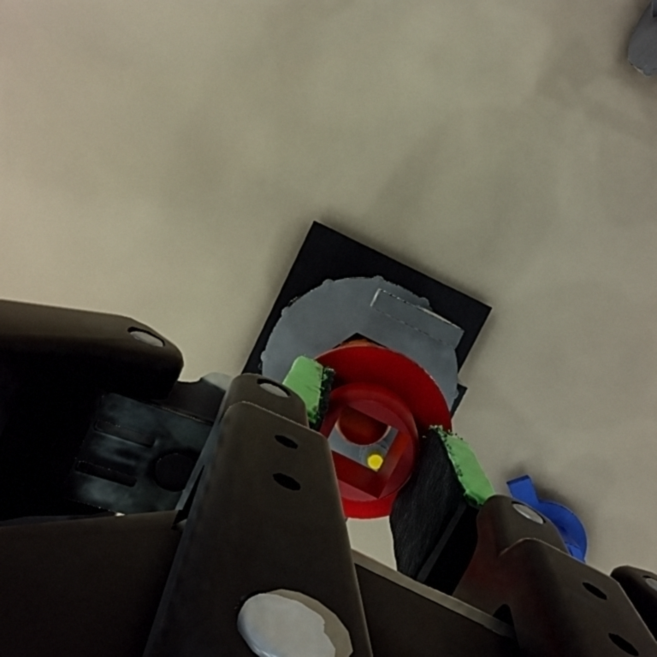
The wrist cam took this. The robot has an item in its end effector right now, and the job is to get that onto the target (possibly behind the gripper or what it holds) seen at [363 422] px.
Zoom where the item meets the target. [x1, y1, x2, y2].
[240, 270, 500, 530]
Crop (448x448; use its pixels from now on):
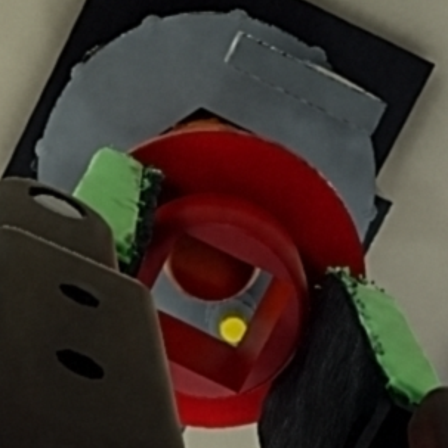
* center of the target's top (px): (212, 261)
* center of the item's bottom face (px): (211, 274)
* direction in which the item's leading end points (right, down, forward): [0.06, -0.12, 0.99]
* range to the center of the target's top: 14.2 cm
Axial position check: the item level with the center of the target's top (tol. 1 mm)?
yes
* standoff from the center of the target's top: 0.7 mm
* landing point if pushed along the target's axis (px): (210, 272)
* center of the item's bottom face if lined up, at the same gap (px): (212, 263)
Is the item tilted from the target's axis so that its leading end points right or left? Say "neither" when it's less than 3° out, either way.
neither
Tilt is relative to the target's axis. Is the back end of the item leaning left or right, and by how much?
Left, 2°
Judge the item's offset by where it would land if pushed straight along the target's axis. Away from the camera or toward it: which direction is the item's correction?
Toward the camera.
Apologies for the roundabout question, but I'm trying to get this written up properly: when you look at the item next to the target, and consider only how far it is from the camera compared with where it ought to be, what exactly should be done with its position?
Move it closer to the camera
